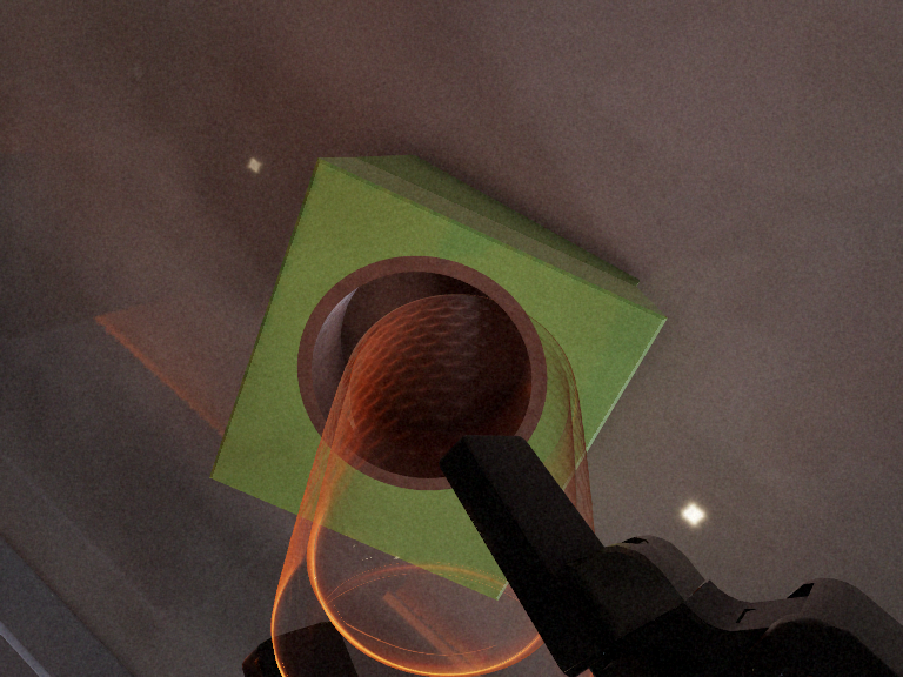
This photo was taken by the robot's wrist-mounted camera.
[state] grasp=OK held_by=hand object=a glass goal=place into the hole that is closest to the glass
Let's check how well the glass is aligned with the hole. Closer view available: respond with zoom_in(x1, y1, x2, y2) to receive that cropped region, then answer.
zoom_in(200, 127, 750, 677)
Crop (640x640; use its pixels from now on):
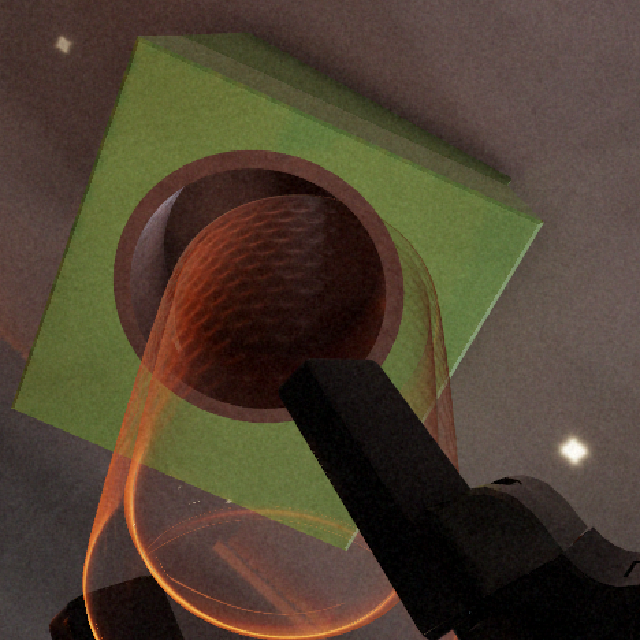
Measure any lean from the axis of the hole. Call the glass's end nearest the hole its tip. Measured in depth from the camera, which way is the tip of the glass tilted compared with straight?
Toward the camera
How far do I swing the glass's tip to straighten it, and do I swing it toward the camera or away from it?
5°, away from the camera
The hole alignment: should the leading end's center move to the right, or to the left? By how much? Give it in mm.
14.7 mm left
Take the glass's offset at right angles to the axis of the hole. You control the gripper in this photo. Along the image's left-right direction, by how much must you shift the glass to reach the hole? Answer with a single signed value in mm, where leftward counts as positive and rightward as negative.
+14.7 mm
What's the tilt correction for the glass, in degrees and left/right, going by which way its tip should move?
3° right
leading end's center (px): (300, 321)
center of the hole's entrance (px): (256, 295)
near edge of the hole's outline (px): (288, 173)
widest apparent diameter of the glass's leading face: 272 px
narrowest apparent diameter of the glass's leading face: 236 px
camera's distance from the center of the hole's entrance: 20.0 cm
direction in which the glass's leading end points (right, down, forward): [0.06, -0.40, 0.91]
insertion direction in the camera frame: [0.09, -0.31, 0.95]
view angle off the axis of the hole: 24°
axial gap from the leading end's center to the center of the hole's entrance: 11.6 mm
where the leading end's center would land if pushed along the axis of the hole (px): (303, 305)
